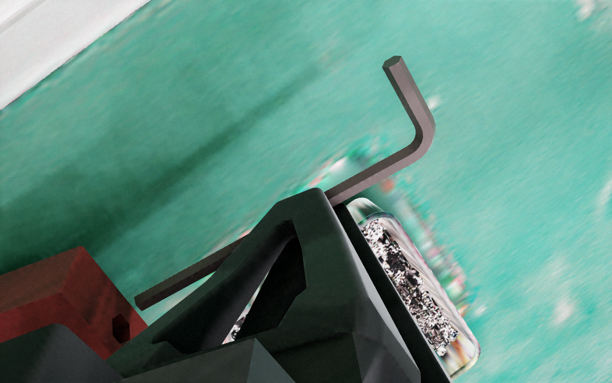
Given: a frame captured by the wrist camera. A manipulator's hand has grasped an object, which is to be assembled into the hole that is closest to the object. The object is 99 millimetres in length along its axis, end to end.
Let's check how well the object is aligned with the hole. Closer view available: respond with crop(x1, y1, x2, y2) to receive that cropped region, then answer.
crop(100, 210, 270, 380)
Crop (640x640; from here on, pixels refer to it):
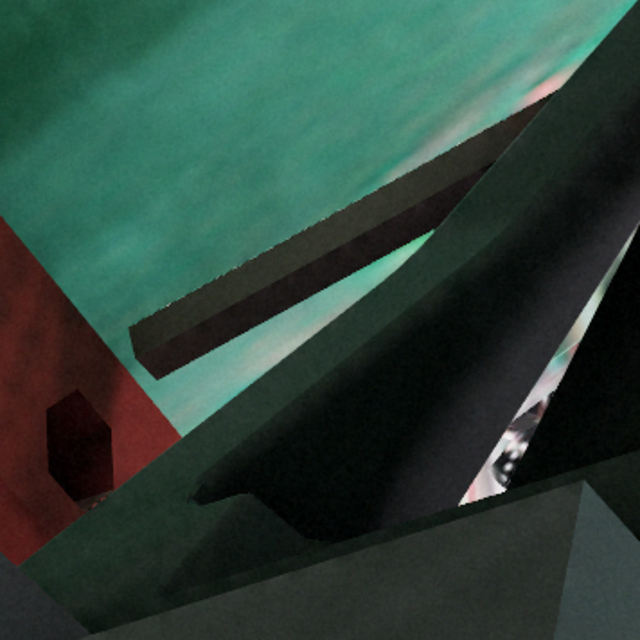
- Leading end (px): (149, 349)
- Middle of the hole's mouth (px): (80, 450)
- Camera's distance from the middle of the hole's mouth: 20.1 cm
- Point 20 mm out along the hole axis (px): (304, 376)
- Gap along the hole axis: 0.70 cm
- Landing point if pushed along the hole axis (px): (73, 375)
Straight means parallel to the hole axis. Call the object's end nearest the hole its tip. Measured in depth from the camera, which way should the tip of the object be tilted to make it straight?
Away from the camera
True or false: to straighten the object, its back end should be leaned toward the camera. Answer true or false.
true
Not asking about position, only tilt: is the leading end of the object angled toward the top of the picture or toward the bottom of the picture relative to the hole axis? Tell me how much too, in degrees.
10 degrees down
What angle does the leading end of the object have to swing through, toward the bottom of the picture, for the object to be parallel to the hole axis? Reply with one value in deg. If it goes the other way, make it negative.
-10
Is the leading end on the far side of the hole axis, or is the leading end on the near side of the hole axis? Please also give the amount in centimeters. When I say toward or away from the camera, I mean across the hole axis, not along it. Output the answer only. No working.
0.20 cm to the far side
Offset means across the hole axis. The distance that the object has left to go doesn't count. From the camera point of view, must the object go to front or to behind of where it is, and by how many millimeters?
To front, 2.0 mm
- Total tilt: 10 degrees
